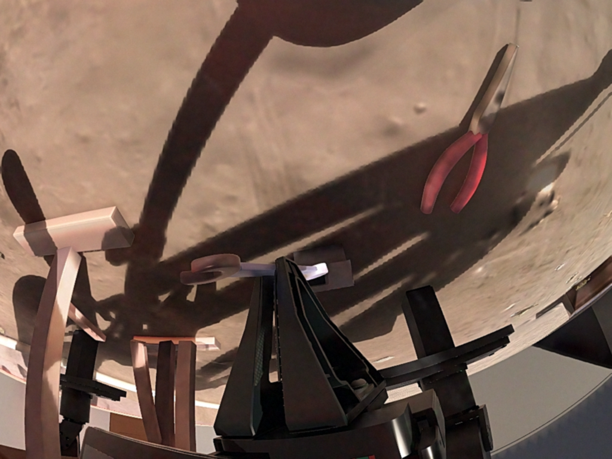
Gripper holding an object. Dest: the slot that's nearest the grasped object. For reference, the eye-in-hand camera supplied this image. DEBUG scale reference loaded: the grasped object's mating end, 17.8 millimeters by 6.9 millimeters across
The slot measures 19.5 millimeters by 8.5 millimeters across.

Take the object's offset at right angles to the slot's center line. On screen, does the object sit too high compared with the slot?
Yes
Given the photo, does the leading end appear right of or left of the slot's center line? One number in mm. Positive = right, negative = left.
5
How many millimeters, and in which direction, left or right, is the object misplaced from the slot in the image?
5 mm, right
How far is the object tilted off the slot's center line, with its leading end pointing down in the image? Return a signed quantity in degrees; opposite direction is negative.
-3.6
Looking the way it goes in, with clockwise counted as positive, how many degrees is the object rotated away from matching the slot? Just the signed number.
-11.4
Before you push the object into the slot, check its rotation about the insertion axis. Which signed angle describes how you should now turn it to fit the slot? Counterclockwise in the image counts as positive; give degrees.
-11.4°
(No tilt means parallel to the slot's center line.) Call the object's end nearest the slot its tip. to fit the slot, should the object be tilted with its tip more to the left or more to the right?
left
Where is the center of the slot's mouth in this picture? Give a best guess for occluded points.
(313, 280)
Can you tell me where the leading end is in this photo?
(319, 271)
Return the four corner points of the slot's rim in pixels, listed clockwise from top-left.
(300, 276), (324, 273), (326, 283), (302, 287)
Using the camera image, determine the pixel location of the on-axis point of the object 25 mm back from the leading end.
(306, 271)
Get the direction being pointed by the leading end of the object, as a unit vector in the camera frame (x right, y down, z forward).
[0.38, 0.14, 0.91]
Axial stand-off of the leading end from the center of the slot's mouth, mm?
Unclear from nearly end-on: roughly 3 to 25 mm. A side view would settle it.
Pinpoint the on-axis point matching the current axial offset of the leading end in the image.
(313, 279)
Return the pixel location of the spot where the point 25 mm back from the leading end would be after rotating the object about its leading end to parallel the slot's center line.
(319, 269)
